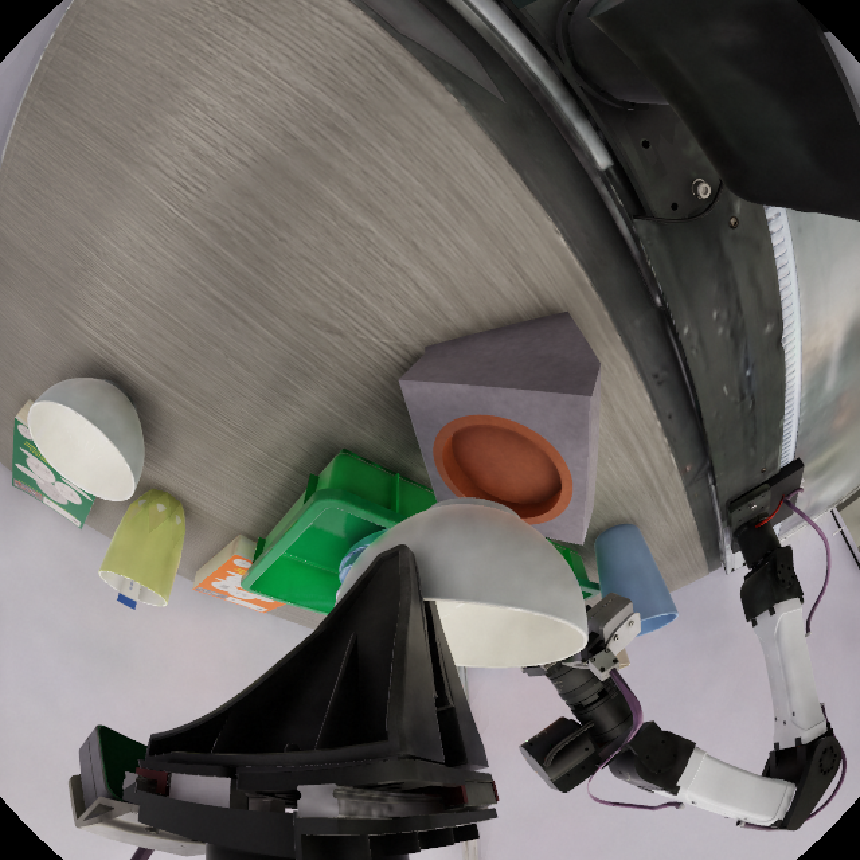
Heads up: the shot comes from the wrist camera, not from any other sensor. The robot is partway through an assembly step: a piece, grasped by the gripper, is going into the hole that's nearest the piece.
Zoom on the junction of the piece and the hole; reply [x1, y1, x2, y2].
[290, 340, 670, 720]
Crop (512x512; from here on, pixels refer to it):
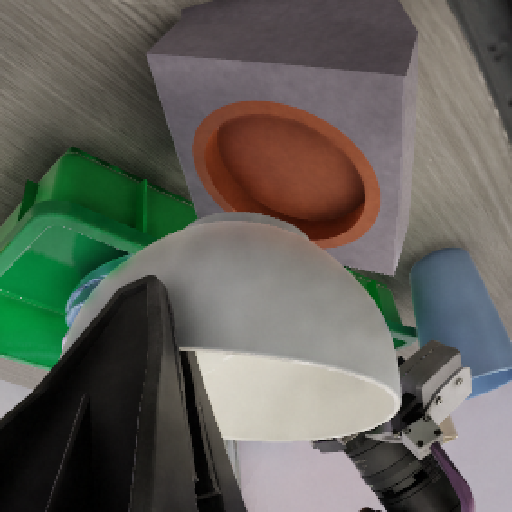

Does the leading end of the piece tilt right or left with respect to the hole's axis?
Left

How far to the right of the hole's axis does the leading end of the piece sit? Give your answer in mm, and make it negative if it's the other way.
0

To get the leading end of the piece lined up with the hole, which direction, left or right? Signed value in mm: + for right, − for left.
0

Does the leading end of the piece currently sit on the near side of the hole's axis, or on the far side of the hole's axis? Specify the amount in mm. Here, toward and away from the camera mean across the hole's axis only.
0 mm
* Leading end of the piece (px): [245, 250]
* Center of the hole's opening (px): [281, 183]
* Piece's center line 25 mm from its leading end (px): [239, 304]
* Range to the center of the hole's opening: 24.0 cm
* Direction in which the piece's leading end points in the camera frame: [0.17, -0.70, 0.70]
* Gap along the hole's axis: 40 mm
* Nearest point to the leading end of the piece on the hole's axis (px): [246, 250]
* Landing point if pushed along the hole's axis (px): [281, 183]
